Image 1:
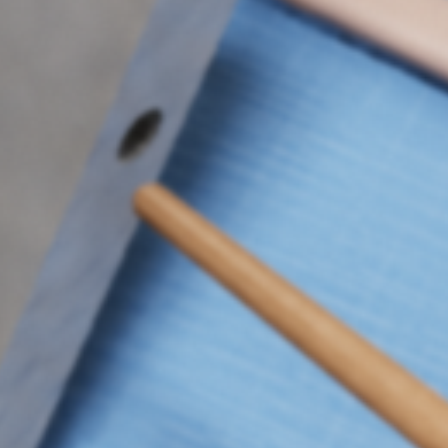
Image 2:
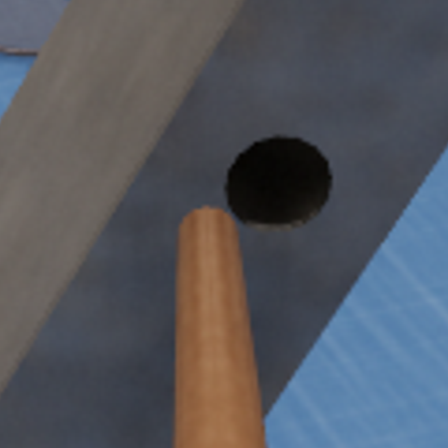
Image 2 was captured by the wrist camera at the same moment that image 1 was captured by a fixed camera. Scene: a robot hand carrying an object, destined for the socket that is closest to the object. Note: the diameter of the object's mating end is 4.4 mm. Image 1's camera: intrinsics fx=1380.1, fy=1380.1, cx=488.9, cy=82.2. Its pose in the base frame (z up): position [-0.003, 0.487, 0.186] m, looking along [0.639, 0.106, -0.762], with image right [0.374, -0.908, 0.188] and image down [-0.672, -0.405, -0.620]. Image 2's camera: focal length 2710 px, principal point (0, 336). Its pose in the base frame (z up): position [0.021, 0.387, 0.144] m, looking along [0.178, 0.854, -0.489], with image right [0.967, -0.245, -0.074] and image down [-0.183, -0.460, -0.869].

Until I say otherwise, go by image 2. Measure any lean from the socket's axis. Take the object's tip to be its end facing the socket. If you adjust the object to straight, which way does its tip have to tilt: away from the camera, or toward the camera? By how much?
Toward the camera, 7 degrees

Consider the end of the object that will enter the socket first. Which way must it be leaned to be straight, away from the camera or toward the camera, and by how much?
Toward the camera, 7°

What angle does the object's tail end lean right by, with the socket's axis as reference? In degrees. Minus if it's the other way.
-5
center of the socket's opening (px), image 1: (139, 136)
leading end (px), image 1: (140, 194)
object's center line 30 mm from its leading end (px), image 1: (365, 371)
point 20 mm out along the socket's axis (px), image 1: (296, 241)
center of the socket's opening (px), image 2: (278, 184)
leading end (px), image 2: (207, 229)
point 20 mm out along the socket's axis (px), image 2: (336, 339)
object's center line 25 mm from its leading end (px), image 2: (217, 402)
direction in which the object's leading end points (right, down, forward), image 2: [0.05, -0.40, 0.91]
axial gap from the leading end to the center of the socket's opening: 4.6 mm
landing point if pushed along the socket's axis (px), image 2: (197, 196)
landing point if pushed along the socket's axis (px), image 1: (104, 169)

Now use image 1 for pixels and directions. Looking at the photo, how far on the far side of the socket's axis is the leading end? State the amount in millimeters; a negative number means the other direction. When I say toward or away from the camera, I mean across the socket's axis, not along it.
-2.2

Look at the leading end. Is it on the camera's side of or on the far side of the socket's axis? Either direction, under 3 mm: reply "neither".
neither
